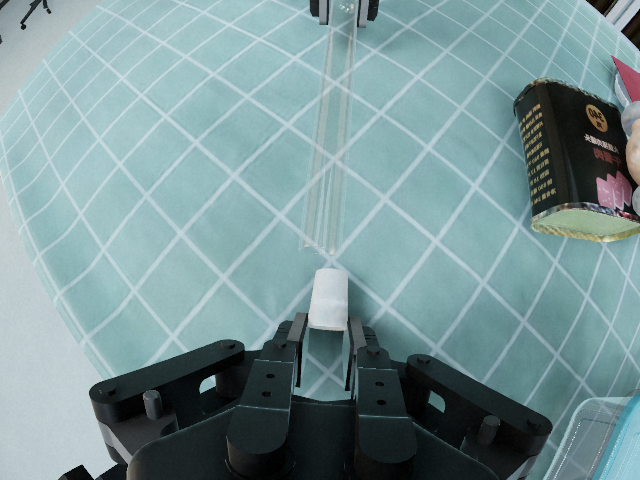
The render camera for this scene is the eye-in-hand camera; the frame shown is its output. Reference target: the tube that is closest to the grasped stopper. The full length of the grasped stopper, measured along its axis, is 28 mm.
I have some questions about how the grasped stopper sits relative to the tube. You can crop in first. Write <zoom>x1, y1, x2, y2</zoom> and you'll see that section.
<zoom>280, 210, 400, 330</zoom>
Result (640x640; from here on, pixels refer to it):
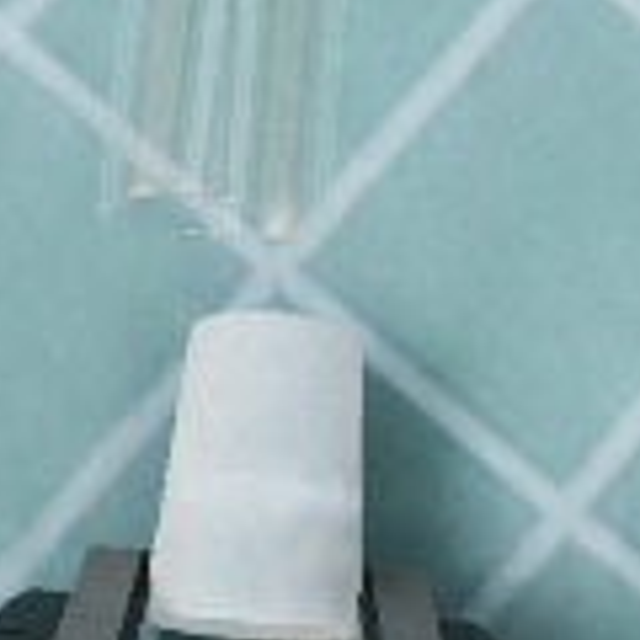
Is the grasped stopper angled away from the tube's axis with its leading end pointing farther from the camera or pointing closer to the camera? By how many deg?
farther, 9 degrees
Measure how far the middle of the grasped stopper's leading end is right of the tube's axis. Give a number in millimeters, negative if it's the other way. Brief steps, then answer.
Leading end at (276, 332), tube at (211, 222)
Gap along the axis ≈ 7.7 mm
Pushed straight in, it lands at (284, 252)
Its miss has a component of 75.1 px right
Scale that way ≈ 11.03 px/mm
Offset = 75.1 / 11.03 = 6.8 mm
So: 6.8
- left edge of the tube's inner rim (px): (108, 212)
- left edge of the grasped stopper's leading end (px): (191, 325)
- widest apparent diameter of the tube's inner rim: 207 px
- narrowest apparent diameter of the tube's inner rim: 37 px
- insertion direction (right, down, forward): [0.10, -0.97, 0.21]
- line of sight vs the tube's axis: 80 degrees
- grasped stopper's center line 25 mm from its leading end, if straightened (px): (250, 599)
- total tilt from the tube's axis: 9 degrees
